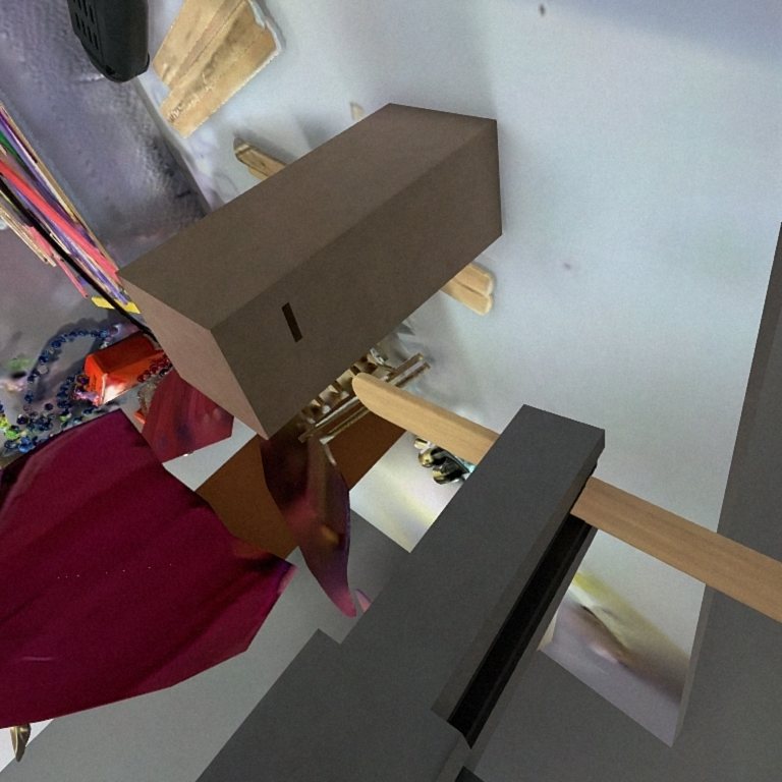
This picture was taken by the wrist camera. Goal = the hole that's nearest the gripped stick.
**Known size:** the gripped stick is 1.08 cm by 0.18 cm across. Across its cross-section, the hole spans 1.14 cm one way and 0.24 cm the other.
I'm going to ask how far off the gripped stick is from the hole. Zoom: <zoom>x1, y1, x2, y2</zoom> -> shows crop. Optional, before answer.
<zoom>200, 220, 520, 540</zoom>
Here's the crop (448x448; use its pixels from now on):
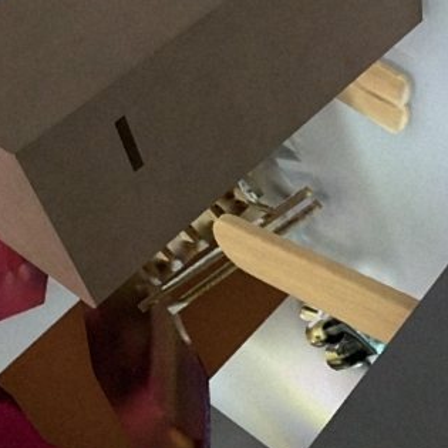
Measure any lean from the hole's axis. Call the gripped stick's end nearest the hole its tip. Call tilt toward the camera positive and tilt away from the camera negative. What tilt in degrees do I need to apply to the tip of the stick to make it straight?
+4°
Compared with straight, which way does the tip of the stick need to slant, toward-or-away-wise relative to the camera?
Toward the camera
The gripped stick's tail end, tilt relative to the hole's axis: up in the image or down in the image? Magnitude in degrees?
Up, 3 degrees
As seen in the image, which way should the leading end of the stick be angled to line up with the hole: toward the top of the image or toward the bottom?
top
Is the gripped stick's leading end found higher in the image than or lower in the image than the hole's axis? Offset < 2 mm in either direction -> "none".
Lower
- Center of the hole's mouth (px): [129, 144]
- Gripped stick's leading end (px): [217, 233]
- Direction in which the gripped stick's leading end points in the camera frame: [-0.71, -0.33, 0.62]
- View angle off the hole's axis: 44 degrees
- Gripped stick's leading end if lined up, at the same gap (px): [235, 200]
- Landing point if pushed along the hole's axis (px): [113, 174]
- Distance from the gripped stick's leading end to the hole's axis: 5.9 mm
